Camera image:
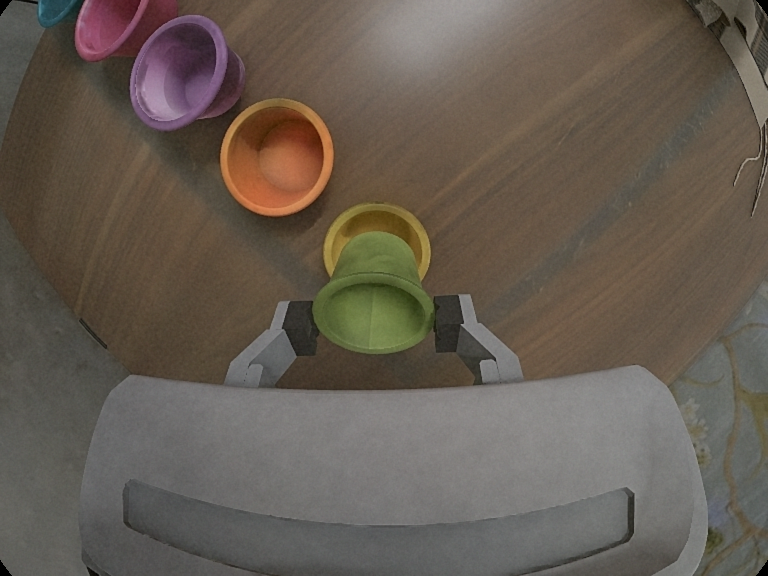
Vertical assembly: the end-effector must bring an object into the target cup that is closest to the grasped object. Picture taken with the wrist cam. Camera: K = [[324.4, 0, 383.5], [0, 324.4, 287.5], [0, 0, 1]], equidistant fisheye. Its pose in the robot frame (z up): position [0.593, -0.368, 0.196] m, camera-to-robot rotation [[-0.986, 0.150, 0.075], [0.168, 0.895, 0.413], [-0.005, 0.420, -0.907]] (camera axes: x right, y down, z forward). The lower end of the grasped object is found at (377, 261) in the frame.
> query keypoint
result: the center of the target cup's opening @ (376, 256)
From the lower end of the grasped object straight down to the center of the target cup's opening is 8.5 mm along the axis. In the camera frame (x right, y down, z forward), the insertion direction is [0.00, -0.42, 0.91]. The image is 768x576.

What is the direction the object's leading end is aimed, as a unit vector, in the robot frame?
[-0.08, -0.32, -0.94]
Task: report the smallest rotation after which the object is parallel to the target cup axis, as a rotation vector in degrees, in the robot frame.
[19, -4, 0]
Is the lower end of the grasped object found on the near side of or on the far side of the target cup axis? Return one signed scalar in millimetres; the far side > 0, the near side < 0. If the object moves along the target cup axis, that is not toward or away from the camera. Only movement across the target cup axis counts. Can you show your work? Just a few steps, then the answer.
Leading end at (377, 261), target cup at (376, 256)
Gap along the axis ≈ 8.5 mm
Pushed straight in, it lands at (377, 255)
Its miss has a component of 0.7 px to the near side
Scale that way ≈ 1.85 px/mm
Offset = 0.7 / 1.85 = 0.4 mm
Answer: -0.4
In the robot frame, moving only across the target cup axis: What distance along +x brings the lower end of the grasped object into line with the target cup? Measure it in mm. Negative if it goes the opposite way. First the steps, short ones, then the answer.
Move right ≈ -0.6 mm, along [-0.97, 0.24, 0.00]
Move to the far side ≈ 0.4 mm, along [0.24, 0.97, 0.00]
x: -0.6 × -0.97 + 0.4 × 0.24 = 0.7 mm
Answer: 0.7
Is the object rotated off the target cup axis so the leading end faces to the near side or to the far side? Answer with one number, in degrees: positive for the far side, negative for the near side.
-19
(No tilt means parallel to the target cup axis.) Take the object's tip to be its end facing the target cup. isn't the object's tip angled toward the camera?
yes
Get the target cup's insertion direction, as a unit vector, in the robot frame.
[0.00, 0.00, -1.00]
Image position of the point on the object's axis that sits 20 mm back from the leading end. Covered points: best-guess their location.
(375, 290)
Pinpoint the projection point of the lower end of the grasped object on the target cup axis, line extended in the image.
(375, 261)
